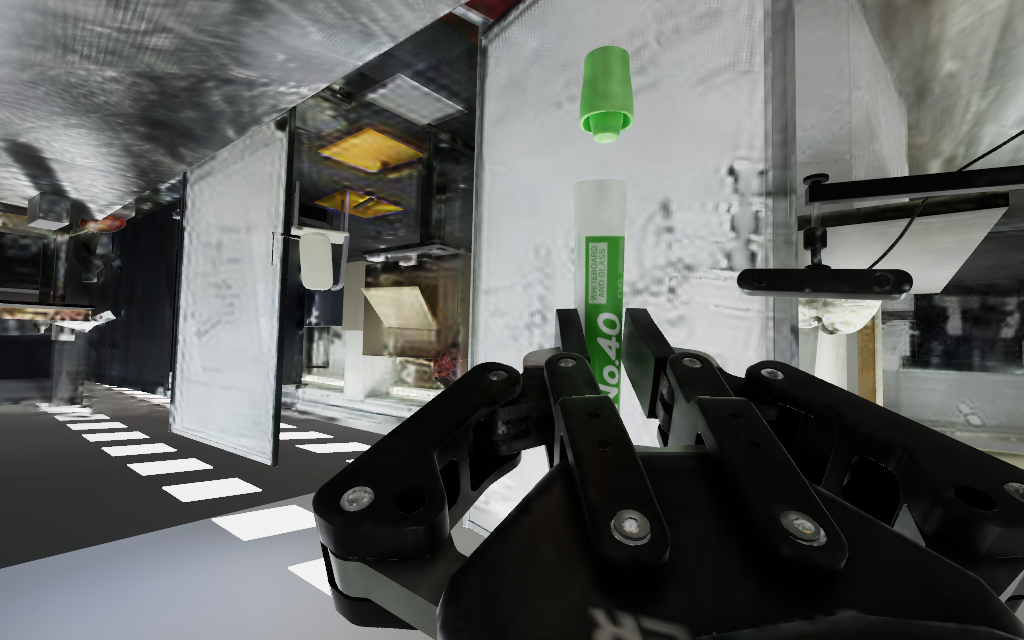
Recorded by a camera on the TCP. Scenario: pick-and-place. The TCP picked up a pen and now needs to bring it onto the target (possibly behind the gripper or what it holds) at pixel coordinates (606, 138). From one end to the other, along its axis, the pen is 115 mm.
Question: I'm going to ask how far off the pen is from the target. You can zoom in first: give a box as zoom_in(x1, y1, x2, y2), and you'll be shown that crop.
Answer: zoom_in(540, 90, 710, 260)
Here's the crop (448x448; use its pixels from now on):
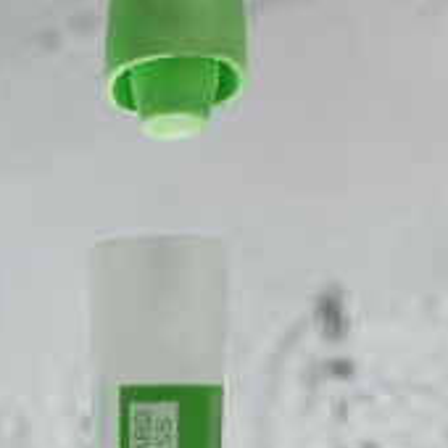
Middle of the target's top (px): (174,127)
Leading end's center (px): (158,245)
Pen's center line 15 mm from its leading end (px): (156,362)
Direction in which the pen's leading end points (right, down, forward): [-0.01, -0.99, -0.13]
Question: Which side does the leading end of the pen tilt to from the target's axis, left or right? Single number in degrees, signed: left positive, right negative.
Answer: 0
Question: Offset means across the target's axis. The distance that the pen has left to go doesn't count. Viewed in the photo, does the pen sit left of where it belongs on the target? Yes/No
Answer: Yes
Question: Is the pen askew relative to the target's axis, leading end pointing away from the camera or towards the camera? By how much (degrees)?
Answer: Towards, 11°
